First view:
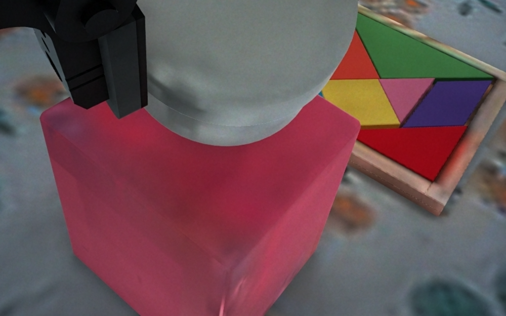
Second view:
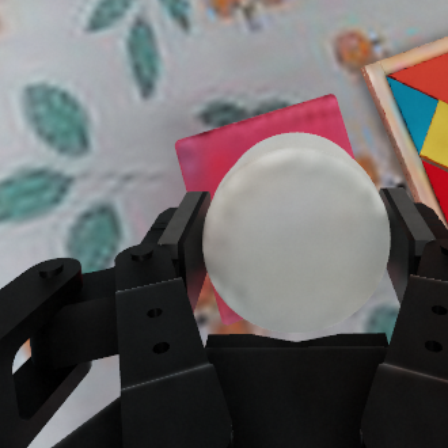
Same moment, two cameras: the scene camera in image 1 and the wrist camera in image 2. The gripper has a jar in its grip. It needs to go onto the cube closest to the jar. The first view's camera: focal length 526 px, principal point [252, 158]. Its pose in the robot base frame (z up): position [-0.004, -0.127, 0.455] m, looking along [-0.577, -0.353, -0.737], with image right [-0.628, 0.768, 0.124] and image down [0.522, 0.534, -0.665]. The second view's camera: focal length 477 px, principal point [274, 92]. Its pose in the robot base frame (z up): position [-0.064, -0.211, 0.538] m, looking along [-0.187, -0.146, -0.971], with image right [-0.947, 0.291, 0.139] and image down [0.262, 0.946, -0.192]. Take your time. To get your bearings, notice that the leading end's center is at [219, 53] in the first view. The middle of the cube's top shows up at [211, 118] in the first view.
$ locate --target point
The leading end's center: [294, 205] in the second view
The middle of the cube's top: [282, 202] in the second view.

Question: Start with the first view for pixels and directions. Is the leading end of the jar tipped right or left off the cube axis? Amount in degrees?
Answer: 3 degrees left
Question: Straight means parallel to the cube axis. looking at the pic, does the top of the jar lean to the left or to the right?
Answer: right
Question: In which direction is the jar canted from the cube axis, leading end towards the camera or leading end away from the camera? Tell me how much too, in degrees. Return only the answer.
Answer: 23 degrees away
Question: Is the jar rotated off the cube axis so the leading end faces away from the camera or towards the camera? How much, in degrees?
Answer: 23 degrees away
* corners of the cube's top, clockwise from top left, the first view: [31, 112], [201, 20], [375, 124], [227, 270]
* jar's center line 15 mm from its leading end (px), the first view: [226, 20]
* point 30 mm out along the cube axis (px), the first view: [219, 32]
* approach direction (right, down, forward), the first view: [-0.12, 0.66, 0.74]
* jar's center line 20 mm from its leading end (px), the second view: [294, 230]
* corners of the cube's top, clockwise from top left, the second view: [171, 138], [335, 92], [391, 265], [222, 327]
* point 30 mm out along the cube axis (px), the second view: [296, 205]
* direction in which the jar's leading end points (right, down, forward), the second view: [0.04, -0.16, 0.99]
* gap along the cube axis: 23.7 mm
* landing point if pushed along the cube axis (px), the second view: [283, 202]
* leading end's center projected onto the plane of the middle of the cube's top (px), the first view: [213, 118]
